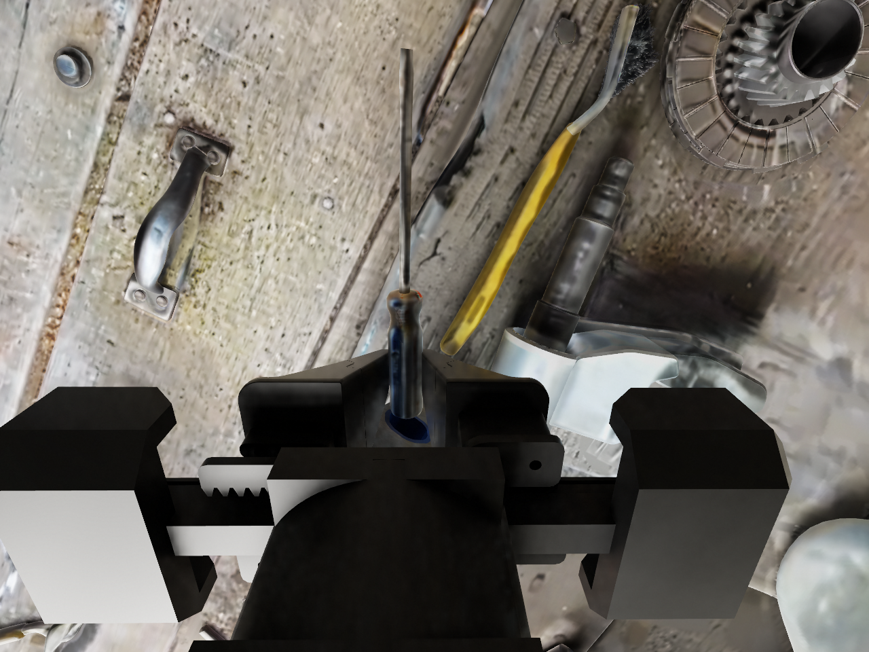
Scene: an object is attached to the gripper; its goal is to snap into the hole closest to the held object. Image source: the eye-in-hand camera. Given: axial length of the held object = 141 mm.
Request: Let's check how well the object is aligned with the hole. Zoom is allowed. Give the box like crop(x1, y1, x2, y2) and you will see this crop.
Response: crop(320, 290, 510, 480)
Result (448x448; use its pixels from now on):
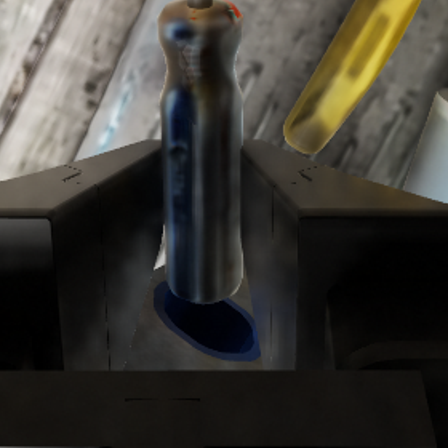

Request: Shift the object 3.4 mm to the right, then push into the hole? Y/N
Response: No. Tilt the object's rear end 25 degrees to the right and 11 degrees further from the camera, pivoting on its leading end. Then make that move, and push it straight in.

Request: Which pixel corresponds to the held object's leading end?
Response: (204, 291)

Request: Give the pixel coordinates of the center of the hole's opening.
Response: (209, 319)

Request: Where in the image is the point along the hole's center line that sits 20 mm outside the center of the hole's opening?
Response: (257, 233)

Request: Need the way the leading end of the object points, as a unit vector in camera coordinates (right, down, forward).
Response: [-0.02, 0.93, 0.38]

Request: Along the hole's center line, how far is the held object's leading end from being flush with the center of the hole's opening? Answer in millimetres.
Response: 5.0 mm

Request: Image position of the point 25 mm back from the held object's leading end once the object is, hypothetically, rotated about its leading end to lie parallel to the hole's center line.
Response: (265, 182)

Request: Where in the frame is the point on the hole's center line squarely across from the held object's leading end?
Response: (221, 298)
